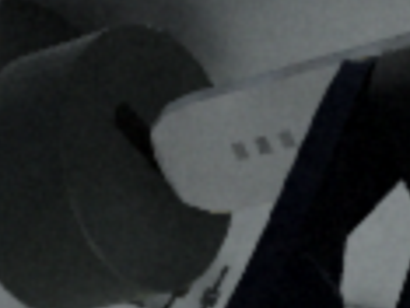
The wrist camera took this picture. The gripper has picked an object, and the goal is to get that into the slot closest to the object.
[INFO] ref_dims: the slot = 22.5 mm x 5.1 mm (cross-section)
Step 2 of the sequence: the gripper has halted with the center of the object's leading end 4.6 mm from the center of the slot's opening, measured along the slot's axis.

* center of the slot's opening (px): (156, 152)
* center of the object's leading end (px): (162, 165)
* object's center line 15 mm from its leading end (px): (236, 147)
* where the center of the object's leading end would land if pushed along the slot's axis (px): (140, 171)
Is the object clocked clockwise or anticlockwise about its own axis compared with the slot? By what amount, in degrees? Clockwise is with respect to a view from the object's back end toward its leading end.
20° clockwise
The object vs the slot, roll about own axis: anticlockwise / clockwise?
clockwise
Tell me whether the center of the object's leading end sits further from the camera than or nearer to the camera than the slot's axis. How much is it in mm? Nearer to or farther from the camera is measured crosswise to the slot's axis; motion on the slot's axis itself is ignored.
4.9 mm nearer
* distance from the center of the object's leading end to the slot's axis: 5.4 mm
